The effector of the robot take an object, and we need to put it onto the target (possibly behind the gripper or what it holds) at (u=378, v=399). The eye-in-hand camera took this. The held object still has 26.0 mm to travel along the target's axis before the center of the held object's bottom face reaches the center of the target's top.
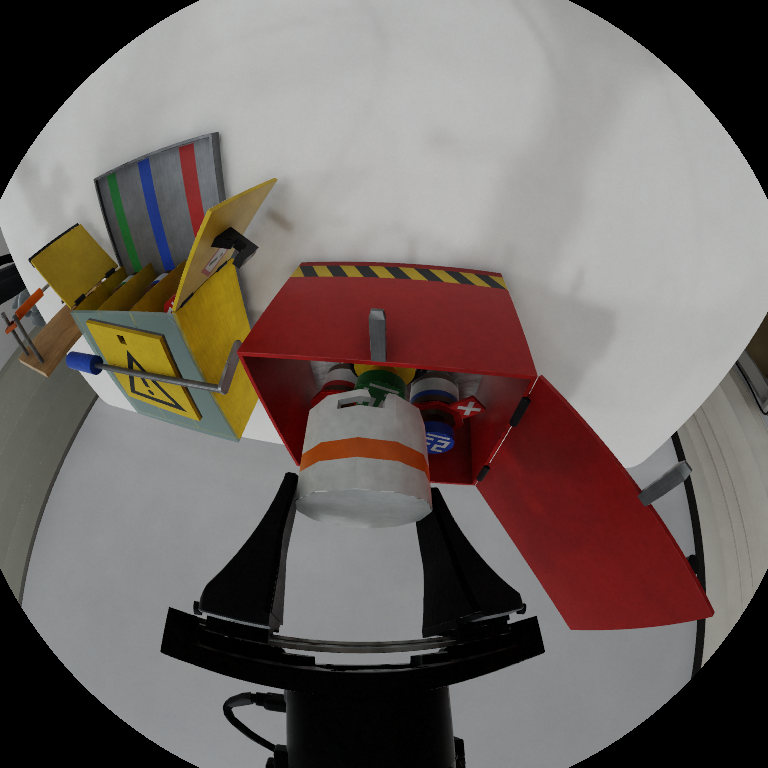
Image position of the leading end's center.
x=365, y=426
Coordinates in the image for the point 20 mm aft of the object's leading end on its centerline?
x=364, y=459
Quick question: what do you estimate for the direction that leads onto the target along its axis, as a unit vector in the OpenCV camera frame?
[0.13, -0.74, 0.66]
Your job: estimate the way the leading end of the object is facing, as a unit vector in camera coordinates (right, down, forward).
[-0.01, -0.75, 0.66]
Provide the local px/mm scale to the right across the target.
1.6
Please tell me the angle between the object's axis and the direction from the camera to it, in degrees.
57 deg
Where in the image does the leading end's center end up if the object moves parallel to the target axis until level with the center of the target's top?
x=373, y=390
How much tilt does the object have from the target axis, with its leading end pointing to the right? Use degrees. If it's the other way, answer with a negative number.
-8
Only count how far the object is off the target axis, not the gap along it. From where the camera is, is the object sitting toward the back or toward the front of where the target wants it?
front
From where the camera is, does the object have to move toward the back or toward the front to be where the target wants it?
back
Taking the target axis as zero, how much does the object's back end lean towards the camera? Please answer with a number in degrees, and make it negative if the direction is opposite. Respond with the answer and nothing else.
1
